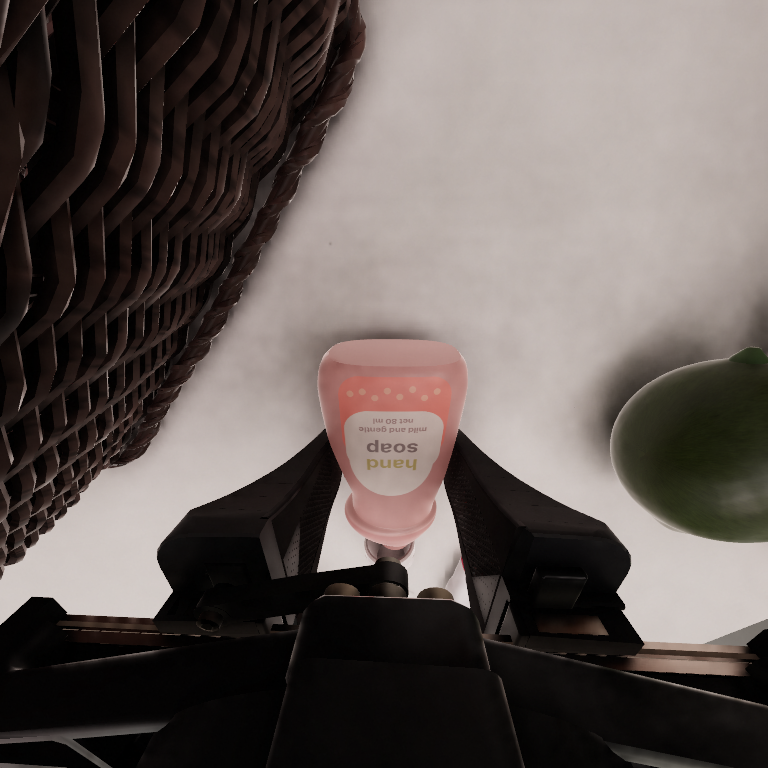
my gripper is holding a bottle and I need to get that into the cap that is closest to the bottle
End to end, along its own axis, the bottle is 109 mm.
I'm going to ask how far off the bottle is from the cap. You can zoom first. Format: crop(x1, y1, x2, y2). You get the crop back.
crop(300, 400, 510, 610)
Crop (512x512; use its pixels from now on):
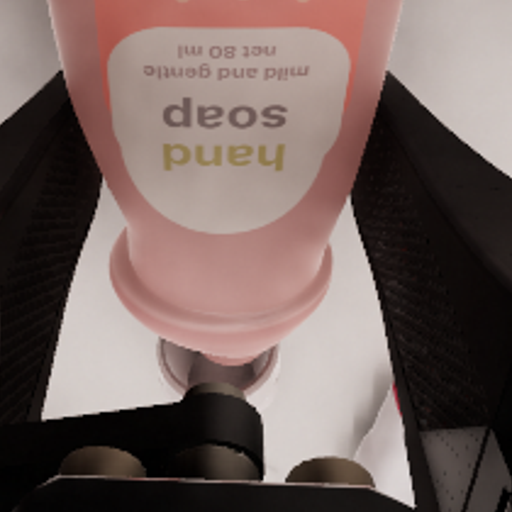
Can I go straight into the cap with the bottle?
Not yet. Tilt the bottle's back end 5° to the left and 10° away from the viewer, pivoting on its leading end. Shift the bottle 3 mm to the left and 1 mm toward the viewer. Then guide it straight in.
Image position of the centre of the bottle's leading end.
(230, 322)
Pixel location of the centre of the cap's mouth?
(217, 340)
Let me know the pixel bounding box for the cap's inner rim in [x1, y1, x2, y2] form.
[165, 295, 269, 392]
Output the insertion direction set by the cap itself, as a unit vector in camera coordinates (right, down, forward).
[0.08, 0.94, 0.33]
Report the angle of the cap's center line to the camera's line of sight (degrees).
39
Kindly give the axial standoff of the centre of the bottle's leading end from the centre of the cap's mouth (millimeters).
3
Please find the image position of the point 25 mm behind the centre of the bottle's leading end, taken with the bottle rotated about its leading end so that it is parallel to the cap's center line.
(222, 237)
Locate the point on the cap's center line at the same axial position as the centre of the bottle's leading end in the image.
(216, 329)
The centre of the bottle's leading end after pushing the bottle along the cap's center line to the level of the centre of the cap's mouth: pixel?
(231, 333)
